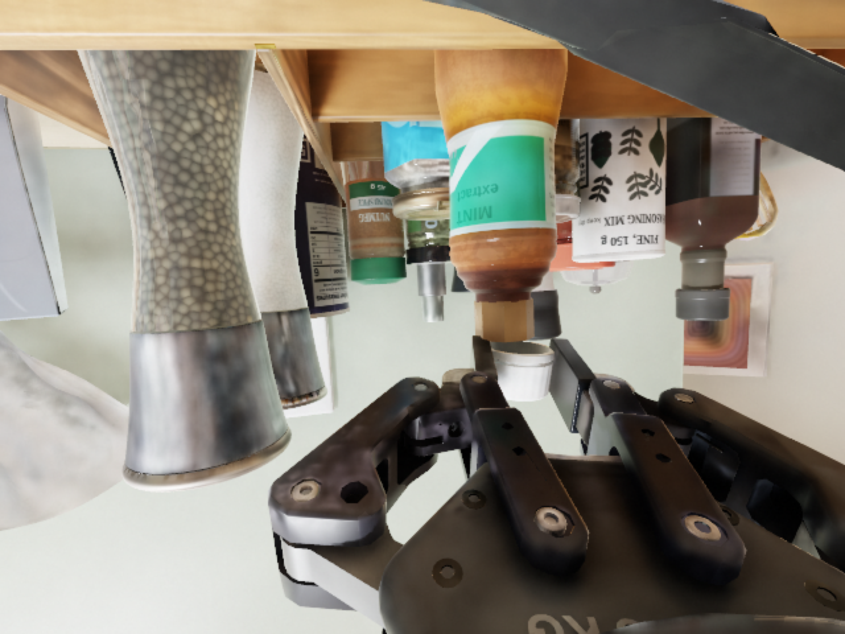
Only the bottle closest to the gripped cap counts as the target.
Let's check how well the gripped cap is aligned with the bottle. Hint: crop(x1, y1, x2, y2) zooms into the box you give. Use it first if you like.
crop(420, 290, 600, 470)
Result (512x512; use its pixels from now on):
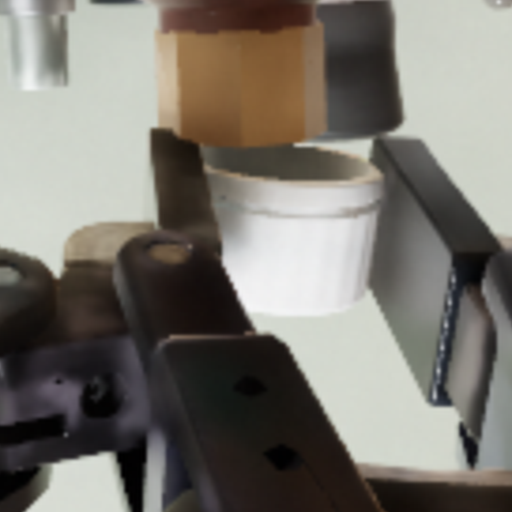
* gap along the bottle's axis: 3.8 mm
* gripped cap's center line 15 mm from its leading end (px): (272, 257)
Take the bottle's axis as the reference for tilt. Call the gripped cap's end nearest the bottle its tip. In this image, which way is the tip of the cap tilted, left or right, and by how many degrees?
Right, 6 degrees
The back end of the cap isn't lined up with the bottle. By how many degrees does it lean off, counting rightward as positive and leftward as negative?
-6°
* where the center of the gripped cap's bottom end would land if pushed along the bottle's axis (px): (279, 135)
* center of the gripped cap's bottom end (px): (279, 160)
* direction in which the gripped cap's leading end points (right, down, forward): [0.04, -0.99, -0.15]
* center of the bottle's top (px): (241, 133)
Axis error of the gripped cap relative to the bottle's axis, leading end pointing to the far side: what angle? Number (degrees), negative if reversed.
-1
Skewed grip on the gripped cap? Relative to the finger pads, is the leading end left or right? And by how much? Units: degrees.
0°
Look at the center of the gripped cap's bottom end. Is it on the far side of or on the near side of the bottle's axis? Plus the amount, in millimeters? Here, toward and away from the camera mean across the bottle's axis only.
Unclear from this view: somewhere between 10.0 mm to the near side and 5.0 mm to the far side. A closer look or another angle would help.
